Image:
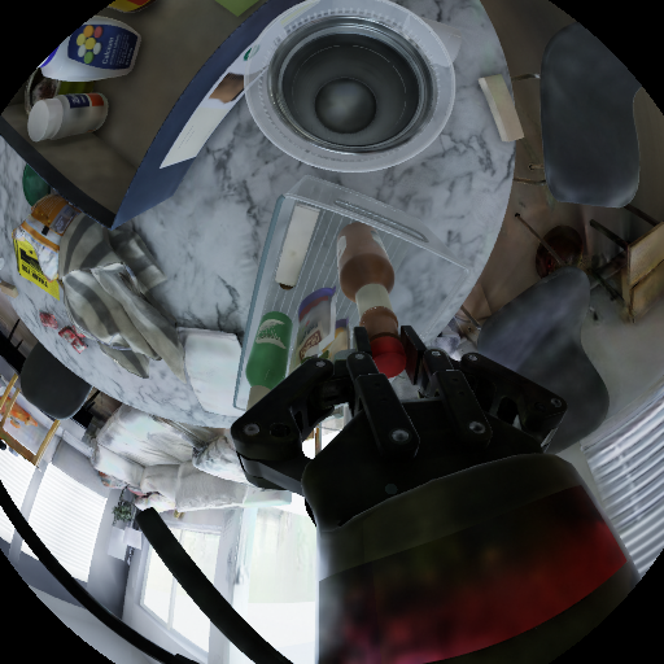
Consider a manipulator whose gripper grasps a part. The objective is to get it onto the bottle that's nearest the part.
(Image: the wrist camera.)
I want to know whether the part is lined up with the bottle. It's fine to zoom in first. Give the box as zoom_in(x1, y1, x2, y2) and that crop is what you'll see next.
zoom_in(330, 290, 460, 420)
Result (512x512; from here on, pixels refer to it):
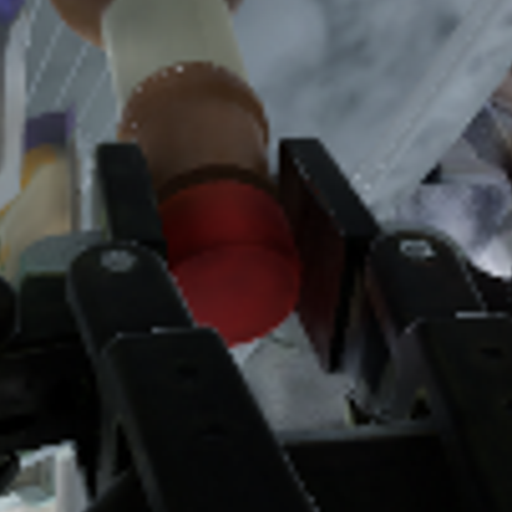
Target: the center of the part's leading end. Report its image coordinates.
[212, 240]
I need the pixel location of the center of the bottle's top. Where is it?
[210, 219]
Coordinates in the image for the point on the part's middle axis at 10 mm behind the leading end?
[221, 287]
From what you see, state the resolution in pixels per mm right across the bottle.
6.3
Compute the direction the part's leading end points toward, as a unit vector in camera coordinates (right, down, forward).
[0.00, -0.65, 0.76]
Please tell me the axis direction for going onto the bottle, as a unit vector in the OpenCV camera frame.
[0.00, -0.65, 0.76]
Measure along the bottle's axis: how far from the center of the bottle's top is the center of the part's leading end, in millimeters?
2.9 mm
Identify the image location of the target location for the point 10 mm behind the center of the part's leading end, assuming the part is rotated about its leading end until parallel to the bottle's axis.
[221, 287]
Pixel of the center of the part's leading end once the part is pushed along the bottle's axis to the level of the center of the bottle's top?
[210, 227]
